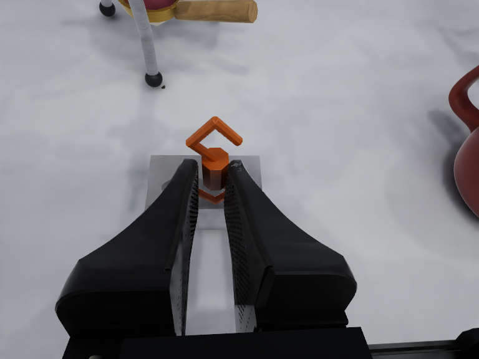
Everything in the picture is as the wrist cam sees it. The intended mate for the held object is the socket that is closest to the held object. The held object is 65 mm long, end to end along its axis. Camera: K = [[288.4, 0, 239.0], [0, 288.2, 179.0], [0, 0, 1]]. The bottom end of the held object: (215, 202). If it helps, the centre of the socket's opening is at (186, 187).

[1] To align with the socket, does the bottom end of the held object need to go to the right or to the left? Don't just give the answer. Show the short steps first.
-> Leading end at (215, 202), socket at (186, 187)
Gap along the axis ≈ 2.4 mm
Pushed straight in, it lands at (215, 203)
Its miss has a component of 26.9 px to the right
Scale that way ≈ 1.86 px/mm
Offset = 26.9 / 1.86 = 14.5 mm
=> Left
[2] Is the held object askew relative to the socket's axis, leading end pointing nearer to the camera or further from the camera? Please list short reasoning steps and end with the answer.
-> Leading end at (215, 202)
50 mm back along its center line: (215, 145)
If it were straight, that would be at (214, 152)
The difference has a component of 6.4 px further from the camera
At about 2.25 px/mm, that's 6.4 / 2.25 = 2.8 mm
Its top leans asin(2.8 / 50) = 3° that way, so its leading end points nearer to the camera
=> Nearer
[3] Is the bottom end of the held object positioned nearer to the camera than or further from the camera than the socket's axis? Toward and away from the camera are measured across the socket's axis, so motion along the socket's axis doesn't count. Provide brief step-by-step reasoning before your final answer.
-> Leading end at (215, 202), socket at (186, 187)
Gap along the axis ≈ 2.4 mm
Pushed straight in, it lands at (215, 203)
Its miss has a component of 20.0 px nearer to the camera
Scale that way ≈ 1.69 px/mm
Offset = 20.0 / 1.69 = 11.8 mm
=> Nearer
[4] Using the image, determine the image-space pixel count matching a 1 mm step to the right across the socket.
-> 1.9
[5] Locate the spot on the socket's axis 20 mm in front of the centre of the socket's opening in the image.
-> (182, 170)
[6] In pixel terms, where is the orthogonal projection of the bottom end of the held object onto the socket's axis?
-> (185, 185)
